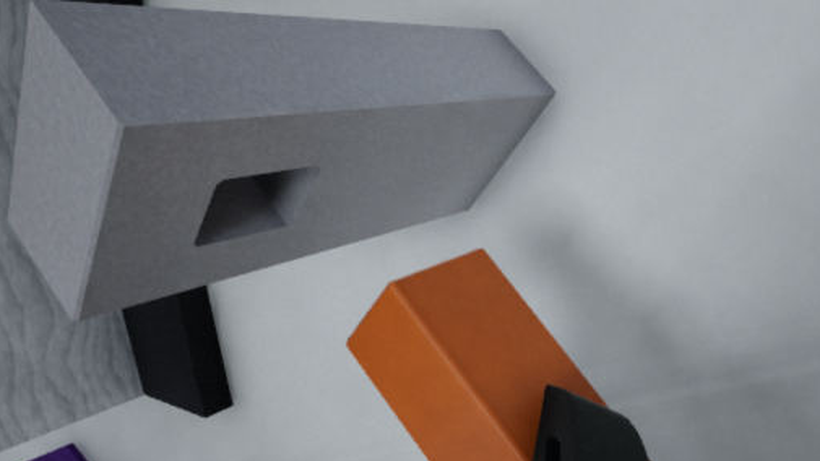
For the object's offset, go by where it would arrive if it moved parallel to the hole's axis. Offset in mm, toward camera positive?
16.2 mm
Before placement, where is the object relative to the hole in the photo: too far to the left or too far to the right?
It's too far to the right.
